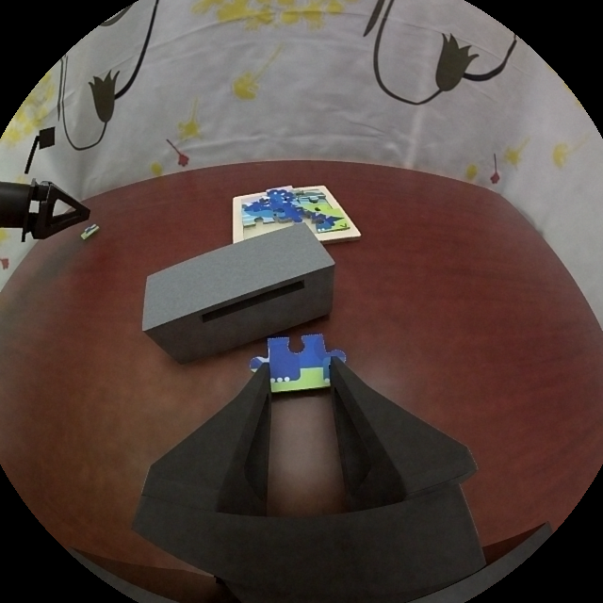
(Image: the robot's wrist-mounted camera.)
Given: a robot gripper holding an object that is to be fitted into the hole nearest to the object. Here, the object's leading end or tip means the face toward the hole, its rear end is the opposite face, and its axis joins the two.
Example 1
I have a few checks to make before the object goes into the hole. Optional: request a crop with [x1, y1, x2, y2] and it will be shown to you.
[120, 180, 410, 470]
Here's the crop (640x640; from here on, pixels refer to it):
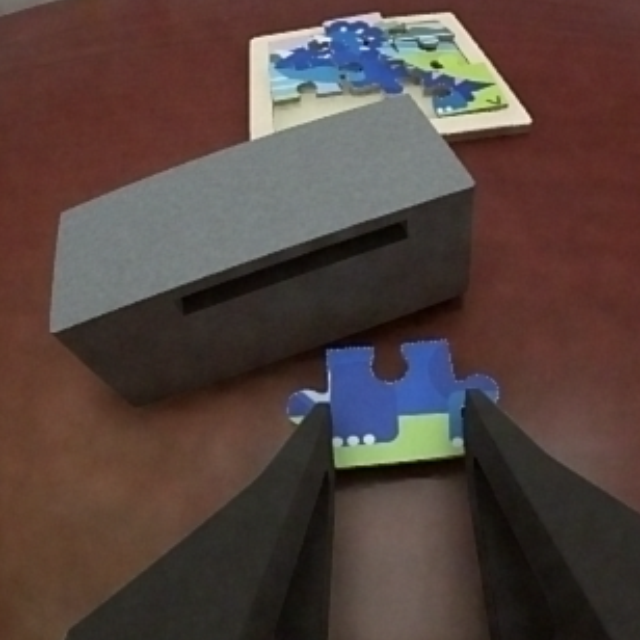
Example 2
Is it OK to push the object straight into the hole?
No. Tilt the object's rear end 14° to the right, pivoting on its leading end. Roll it 6° anticlockwise, as seen from its rear end. Shift the object 13.7 mm to the left and 27.1 mm nearer to the camera. Then push it straight in.
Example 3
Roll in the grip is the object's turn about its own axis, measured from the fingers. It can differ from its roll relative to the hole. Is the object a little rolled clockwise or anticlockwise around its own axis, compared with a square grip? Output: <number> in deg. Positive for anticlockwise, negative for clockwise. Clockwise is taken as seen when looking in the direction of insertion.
-2
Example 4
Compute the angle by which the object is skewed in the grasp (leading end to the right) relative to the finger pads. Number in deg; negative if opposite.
-5
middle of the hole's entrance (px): [292, 268]
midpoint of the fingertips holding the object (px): [397, 417]
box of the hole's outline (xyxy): [172, 219, 408, 316]
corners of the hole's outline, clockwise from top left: [172, 300], [407, 219], [408, 237], [183, 316]
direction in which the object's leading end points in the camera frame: [-0.13, -0.79, 0.60]
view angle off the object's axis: 62°
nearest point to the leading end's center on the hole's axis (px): [305, 309]
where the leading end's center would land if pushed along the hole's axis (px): [371, 311]
